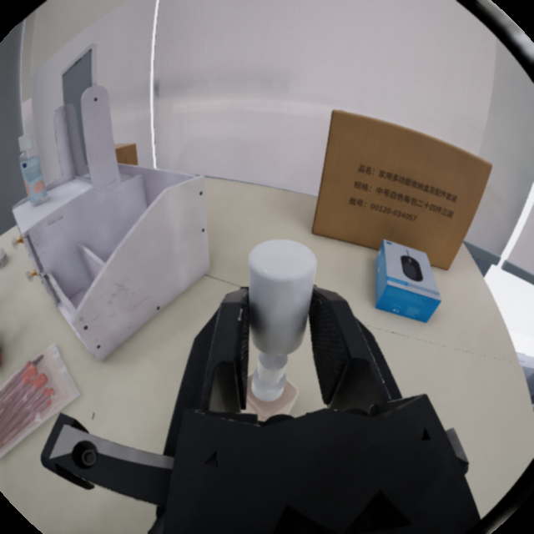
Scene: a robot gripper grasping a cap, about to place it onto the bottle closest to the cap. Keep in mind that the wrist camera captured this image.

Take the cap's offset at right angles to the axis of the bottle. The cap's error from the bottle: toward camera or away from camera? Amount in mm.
Away from camera, 2.1 mm.

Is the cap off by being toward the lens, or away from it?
Away from the lens, 2.1 mm.

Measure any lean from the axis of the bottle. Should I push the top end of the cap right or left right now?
Right

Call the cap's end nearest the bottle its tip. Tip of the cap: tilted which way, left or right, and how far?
4° to the right
